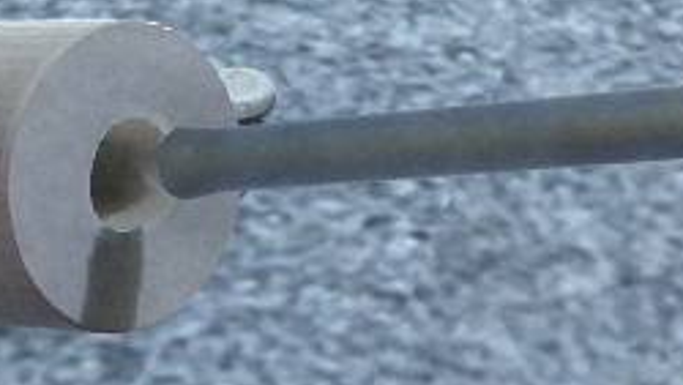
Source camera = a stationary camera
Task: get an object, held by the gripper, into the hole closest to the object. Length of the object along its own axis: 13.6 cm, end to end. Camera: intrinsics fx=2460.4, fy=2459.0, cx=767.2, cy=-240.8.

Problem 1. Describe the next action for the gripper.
Swing the object's rear end 5° toward the bottom of the picture and 2° away from the viewer, pivoting on its leading end. Then slide it straight in.
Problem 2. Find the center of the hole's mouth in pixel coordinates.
(131,175)
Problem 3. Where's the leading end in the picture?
(151,166)
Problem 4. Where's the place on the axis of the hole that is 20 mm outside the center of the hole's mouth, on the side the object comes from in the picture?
(378,182)
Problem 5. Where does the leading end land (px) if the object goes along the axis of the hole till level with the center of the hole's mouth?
(127,165)
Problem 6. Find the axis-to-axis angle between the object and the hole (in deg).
5°
